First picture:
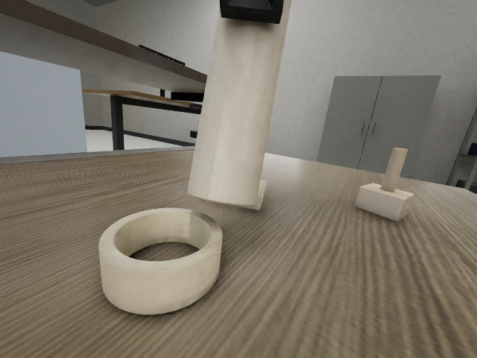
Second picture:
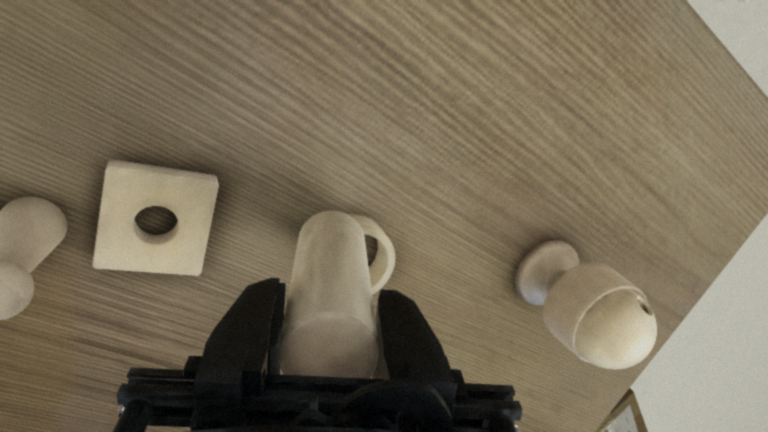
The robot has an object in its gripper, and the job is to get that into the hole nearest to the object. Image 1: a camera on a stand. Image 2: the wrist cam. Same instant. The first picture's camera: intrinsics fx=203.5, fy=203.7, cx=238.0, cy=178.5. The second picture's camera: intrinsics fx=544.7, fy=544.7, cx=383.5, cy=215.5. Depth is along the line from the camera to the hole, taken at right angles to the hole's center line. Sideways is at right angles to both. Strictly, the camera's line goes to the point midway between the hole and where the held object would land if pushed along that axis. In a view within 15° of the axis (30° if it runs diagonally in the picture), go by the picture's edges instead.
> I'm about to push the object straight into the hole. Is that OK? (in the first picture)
Not yet. Tilt the object's tail end 6° to the left and 14° toward the viewer, pivoting on its leading end. Move the object 21 mm to the left and 11 mm toward the viewer. Then guide it straight in.
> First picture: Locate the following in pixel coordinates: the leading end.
(221, 199)
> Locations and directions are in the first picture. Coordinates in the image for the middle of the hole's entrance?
(166, 230)
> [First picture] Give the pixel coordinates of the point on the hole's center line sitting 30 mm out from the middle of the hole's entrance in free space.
(167, 148)
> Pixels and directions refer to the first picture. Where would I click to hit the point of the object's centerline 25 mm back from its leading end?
(231, 141)
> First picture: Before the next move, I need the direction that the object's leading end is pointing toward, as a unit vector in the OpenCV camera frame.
[-0.17, 0.99, 0.01]
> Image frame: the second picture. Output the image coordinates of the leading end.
(331, 241)
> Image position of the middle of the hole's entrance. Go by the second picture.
(355, 265)
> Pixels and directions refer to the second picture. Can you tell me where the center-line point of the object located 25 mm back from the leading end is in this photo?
(331, 264)
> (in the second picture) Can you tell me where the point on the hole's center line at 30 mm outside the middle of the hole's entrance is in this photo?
(375, 297)
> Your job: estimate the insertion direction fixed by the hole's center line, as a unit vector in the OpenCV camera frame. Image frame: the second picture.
[-0.33, -0.39, 0.86]
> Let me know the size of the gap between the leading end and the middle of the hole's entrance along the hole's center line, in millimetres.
8 mm
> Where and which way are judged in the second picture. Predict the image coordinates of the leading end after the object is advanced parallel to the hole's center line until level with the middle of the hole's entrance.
(327, 233)
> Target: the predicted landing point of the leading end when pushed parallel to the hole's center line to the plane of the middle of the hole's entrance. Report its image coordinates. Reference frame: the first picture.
(220, 217)
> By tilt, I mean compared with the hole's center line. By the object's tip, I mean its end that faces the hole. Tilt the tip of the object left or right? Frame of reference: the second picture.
Left
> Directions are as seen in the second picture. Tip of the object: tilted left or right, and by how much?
Right by 11°
